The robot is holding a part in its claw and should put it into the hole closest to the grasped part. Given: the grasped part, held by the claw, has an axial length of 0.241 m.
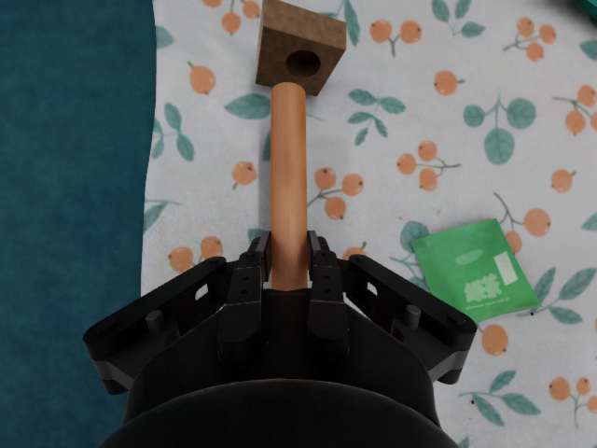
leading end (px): (288, 93)
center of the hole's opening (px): (303, 64)
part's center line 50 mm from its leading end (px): (288, 158)
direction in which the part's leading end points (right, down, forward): [-0.01, -1.00, 0.01]
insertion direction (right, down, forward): [0.00, -1.00, 0.02]
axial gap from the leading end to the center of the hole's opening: 24.4 mm
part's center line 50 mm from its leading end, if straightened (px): (288, 157)
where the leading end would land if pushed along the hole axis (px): (288, 61)

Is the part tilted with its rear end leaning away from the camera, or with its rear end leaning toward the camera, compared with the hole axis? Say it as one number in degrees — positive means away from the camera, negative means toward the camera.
0

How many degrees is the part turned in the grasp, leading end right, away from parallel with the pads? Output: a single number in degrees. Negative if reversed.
0
